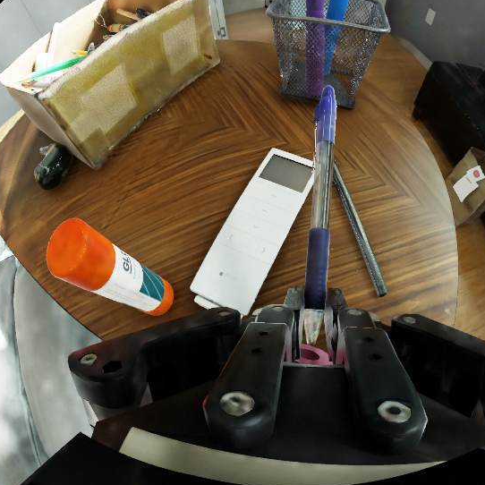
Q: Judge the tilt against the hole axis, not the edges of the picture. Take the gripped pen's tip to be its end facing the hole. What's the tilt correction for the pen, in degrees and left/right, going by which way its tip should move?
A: 13° left
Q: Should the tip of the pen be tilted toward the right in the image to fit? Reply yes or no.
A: no
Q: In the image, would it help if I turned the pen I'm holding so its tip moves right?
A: No
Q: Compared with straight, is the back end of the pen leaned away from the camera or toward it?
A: Away from the camera
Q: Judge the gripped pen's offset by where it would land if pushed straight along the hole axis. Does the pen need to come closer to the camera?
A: Yes.
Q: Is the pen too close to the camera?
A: No.
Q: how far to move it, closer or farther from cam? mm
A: closer, 3.4 mm
